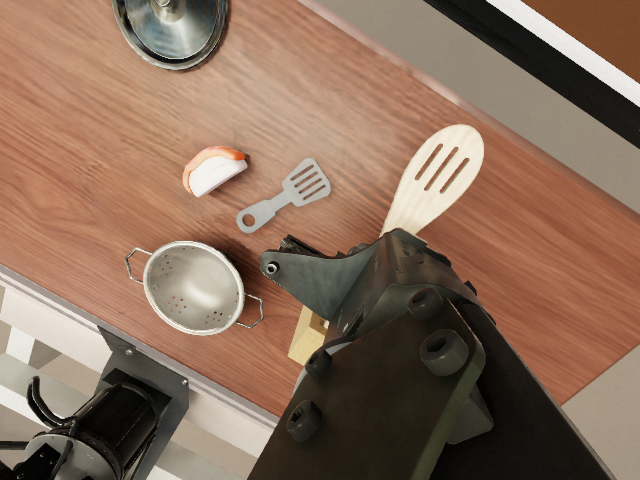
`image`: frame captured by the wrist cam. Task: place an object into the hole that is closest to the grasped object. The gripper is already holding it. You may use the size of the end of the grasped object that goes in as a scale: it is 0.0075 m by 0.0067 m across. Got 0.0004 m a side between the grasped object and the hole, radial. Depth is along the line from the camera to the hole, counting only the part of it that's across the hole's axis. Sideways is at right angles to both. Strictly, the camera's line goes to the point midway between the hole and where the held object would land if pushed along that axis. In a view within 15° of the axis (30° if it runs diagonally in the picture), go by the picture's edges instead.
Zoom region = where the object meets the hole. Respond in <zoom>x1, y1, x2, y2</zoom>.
<zoom>280, 280, 380, 380</zoom>
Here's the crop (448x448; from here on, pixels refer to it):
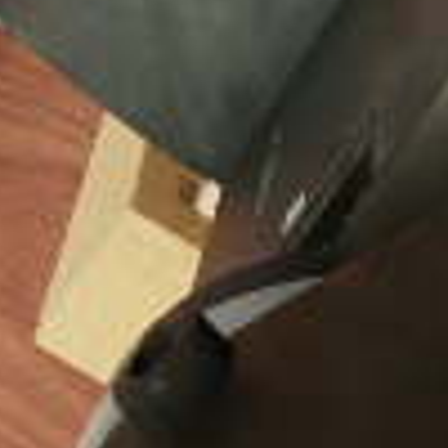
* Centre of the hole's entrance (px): [200, 198]
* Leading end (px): [215, 210]
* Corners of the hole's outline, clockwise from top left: [180, 172], [224, 198], [220, 226], [175, 199]
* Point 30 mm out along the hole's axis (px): [303, 61]
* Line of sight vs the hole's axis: 59 deg
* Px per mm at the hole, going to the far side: 3.3
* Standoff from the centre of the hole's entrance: 2 mm
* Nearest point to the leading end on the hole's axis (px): [206, 190]
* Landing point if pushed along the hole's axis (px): [209, 219]
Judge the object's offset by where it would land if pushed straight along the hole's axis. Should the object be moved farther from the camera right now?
Yes
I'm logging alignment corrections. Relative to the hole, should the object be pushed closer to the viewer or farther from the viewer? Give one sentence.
It should be pushed farther from the viewer.
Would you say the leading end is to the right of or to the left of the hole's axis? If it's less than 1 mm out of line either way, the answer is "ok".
Right
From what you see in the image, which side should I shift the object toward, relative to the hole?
The left
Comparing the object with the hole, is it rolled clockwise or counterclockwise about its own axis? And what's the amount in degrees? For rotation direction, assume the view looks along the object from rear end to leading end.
Hard to tell from this view: probably between 21 deg clockwise and 22 deg counterclockwise. I'd look again from closer, or from another side.
